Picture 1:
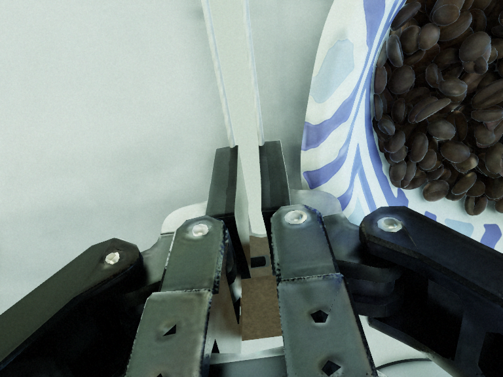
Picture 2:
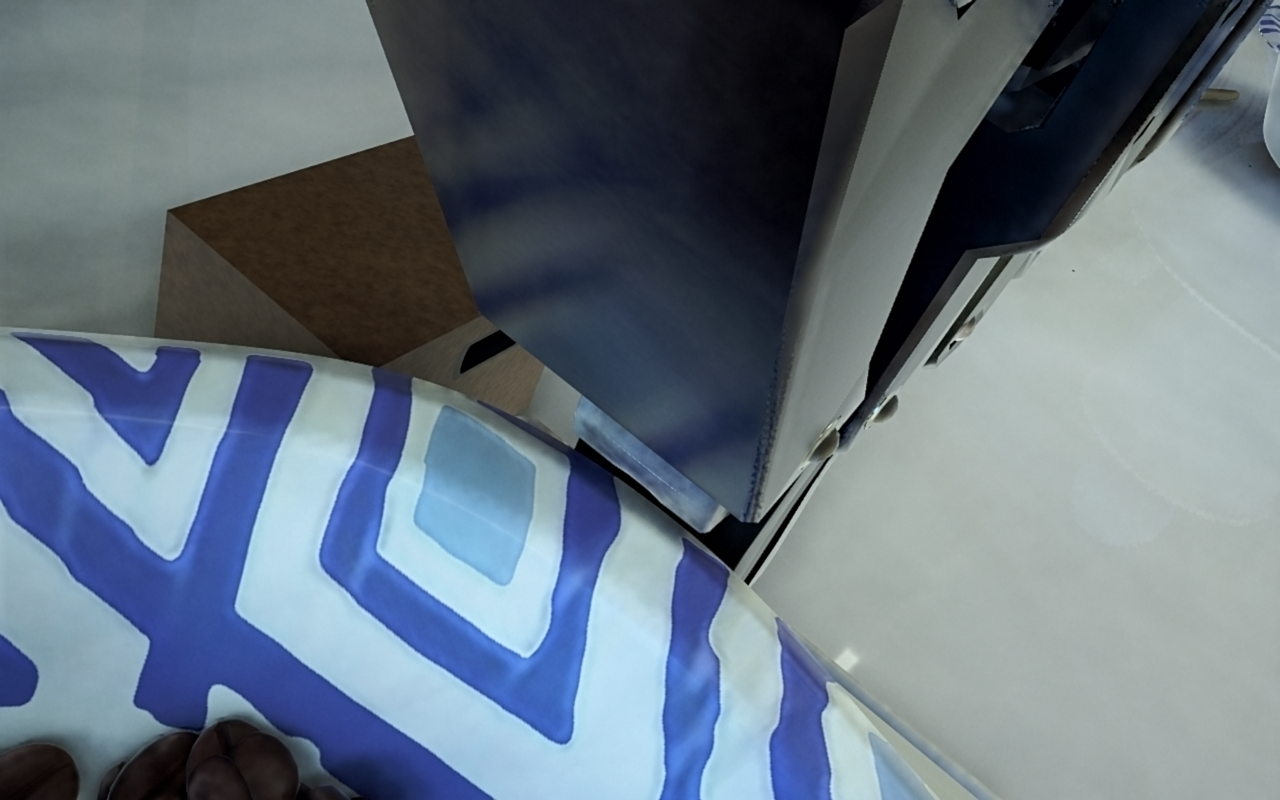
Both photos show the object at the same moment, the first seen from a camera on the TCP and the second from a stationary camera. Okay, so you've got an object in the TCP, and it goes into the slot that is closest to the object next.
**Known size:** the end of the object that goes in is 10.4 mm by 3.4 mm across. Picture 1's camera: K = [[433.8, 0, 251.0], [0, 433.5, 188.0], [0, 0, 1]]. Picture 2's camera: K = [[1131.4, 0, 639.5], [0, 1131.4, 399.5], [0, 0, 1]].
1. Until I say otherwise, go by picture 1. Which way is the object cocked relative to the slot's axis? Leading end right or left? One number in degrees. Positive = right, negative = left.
-1
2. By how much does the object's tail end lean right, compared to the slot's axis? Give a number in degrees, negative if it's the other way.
1
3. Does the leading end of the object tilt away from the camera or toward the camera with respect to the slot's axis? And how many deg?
0°
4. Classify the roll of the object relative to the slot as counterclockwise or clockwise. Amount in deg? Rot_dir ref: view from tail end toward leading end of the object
clockwise, 11°
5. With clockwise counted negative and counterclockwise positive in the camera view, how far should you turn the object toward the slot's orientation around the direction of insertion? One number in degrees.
+11°
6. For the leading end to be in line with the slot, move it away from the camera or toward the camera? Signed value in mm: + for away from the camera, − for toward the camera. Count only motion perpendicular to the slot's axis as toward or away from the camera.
-4.0
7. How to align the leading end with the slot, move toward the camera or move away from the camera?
toward
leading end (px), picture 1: (261, 235)
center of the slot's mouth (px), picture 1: (248, 263)
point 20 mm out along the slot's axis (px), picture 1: (239, 218)
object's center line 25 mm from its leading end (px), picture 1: (252, 175)
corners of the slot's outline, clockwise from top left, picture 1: (232, 260), (265, 255), (266, 265), (232, 270)
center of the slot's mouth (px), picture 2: (493, 344)
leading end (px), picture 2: (498, 424)
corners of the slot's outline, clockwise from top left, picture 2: (467, 346), (529, 314), (518, 342), (457, 376)
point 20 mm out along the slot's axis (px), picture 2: (611, 440)
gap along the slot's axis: 7.7 mm
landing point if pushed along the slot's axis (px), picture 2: (454, 387)
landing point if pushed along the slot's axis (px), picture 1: (264, 252)
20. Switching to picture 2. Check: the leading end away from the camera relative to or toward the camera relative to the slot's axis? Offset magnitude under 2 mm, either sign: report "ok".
ok
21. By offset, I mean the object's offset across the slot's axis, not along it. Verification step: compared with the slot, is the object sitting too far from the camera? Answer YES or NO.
NO
